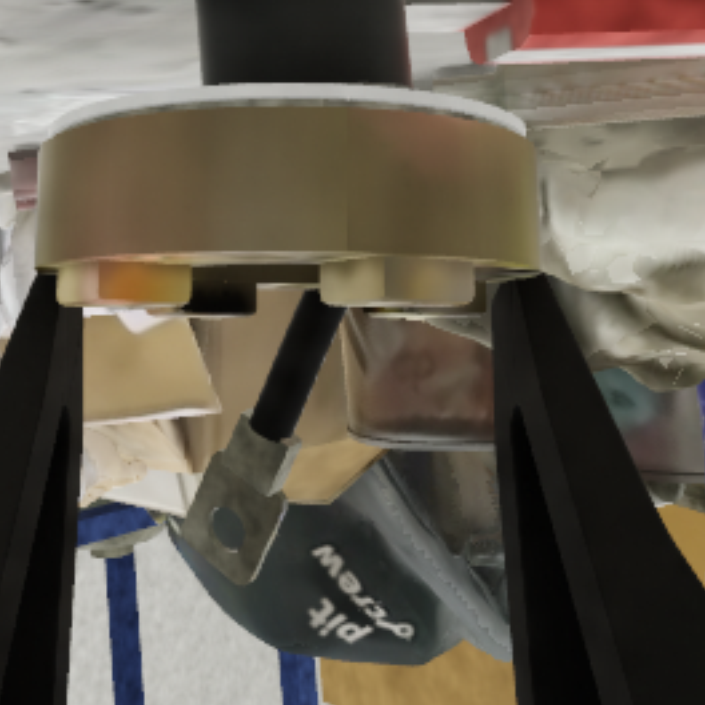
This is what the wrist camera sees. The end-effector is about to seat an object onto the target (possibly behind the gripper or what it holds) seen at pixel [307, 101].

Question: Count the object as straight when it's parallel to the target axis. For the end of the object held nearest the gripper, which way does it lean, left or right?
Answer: left
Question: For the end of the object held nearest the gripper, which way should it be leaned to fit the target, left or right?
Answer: right
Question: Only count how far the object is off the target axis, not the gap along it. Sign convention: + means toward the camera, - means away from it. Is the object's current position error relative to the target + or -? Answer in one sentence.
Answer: The error is +.
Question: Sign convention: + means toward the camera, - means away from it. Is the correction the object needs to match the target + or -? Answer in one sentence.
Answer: The correction is -.
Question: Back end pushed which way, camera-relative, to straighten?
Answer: Away from the camera.
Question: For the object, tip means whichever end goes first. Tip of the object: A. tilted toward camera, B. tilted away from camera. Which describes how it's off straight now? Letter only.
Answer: B
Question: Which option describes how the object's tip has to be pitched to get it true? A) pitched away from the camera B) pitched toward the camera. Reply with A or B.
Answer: B
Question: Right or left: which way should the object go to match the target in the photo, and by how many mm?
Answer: Right, 3 mm
